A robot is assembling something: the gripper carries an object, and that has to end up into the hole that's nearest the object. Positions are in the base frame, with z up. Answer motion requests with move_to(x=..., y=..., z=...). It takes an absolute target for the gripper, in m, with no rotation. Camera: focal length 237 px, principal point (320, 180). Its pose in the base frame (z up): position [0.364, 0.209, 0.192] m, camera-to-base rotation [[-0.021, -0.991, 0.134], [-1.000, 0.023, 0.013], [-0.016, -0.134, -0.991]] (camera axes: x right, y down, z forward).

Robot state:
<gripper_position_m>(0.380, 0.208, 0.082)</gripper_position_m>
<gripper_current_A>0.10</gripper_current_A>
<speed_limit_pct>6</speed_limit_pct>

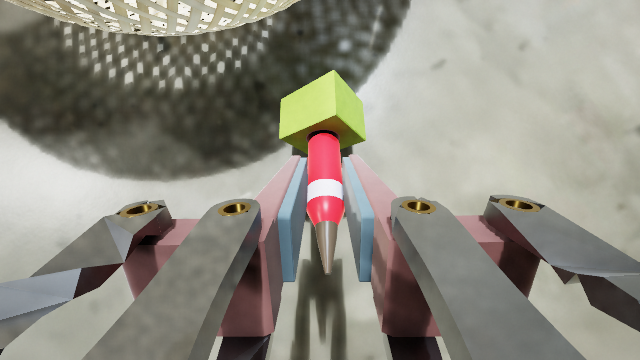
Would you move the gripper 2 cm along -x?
move_to(x=0.360, y=0.208, z=0.082)
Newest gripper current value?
0.10 A
